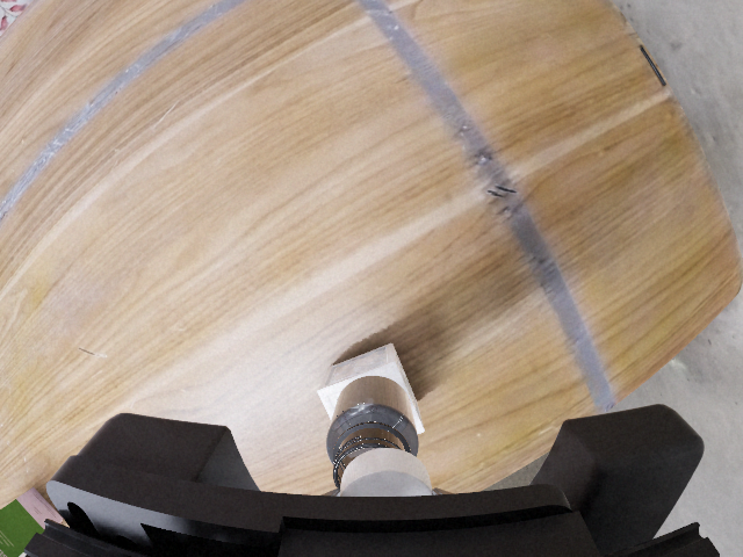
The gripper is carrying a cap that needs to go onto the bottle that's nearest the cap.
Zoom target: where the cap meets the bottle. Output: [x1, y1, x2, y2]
[310, 357, 510, 557]
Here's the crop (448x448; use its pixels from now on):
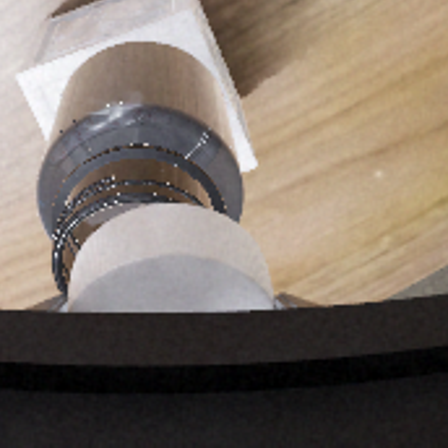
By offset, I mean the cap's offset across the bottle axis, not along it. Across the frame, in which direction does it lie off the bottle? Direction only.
right
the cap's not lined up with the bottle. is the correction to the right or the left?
to the left
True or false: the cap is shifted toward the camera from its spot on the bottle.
False
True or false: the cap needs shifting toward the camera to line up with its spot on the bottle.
True
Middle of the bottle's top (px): (137, 268)
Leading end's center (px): (169, 287)
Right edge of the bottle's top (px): (225, 267)
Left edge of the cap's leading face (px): (70, 286)
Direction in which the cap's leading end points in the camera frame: [0.01, -0.04, 1.00]
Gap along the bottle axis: 4.2 mm
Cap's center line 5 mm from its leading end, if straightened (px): (170, 301)
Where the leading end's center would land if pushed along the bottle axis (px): (169, 275)
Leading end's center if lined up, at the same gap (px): (136, 280)
